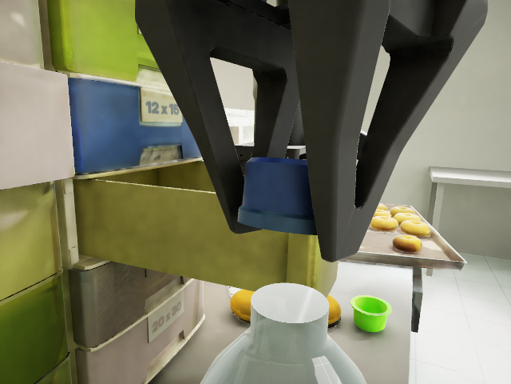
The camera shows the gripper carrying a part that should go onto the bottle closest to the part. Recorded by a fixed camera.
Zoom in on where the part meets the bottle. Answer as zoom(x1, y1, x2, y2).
zoom(200, 110, 450, 360)
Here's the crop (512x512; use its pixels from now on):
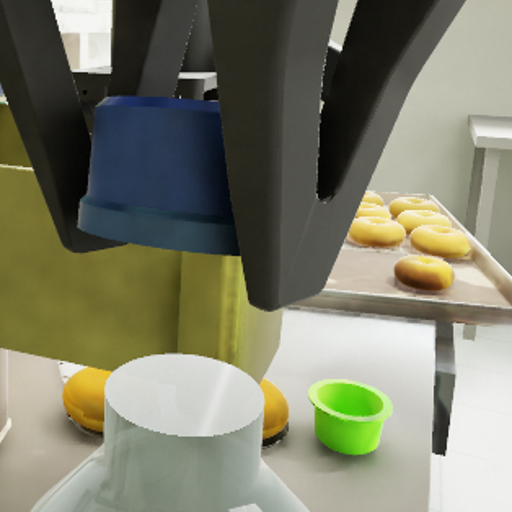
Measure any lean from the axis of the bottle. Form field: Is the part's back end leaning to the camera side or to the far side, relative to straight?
The back end leans 10° to the far side.
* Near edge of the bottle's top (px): [181, 436]
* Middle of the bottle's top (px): [183, 390]
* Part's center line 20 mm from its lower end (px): [202, 107]
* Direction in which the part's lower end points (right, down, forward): [-0.10, 0.99, 0.03]
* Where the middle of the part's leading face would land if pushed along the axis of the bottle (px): [183, 391]
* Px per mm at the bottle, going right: 6.1
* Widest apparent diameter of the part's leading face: 230 px
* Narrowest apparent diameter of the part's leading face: 27 px
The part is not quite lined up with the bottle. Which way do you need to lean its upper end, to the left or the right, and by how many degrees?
To the left, 3°
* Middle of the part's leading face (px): [190, 236]
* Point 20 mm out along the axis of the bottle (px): [188, 274]
